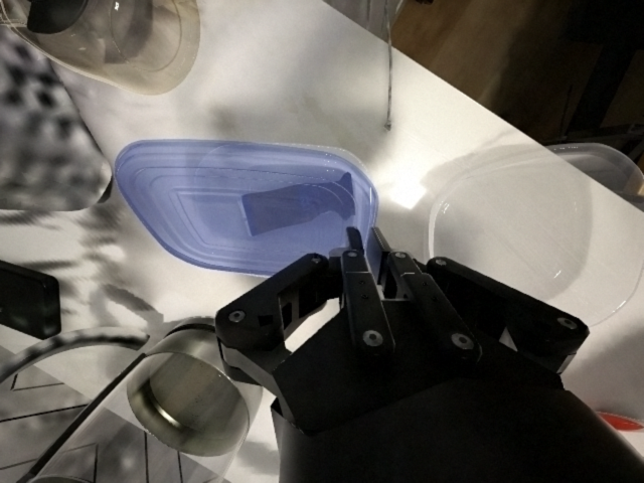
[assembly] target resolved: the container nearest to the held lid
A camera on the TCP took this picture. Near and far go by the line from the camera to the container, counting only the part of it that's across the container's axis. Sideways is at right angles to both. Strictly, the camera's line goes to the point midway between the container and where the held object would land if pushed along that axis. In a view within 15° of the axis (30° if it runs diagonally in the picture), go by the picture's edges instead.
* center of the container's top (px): [279, 216]
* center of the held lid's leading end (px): [254, 223]
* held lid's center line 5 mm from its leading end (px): [253, 229]
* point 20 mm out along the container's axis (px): [271, 221]
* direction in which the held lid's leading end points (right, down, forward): [0.08, -0.78, 0.63]
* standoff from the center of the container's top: 40.5 mm
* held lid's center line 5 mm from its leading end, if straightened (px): [252, 225]
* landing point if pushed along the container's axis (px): [273, 214]
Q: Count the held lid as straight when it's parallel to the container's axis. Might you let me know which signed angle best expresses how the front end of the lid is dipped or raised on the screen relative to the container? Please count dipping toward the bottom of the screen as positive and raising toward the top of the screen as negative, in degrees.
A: -32°
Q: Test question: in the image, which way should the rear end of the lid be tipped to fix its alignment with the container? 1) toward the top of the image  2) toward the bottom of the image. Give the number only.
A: 1
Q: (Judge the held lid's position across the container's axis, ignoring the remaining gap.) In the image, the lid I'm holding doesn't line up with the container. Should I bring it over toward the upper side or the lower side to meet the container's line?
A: lower
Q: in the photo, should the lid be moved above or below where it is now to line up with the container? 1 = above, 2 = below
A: 2
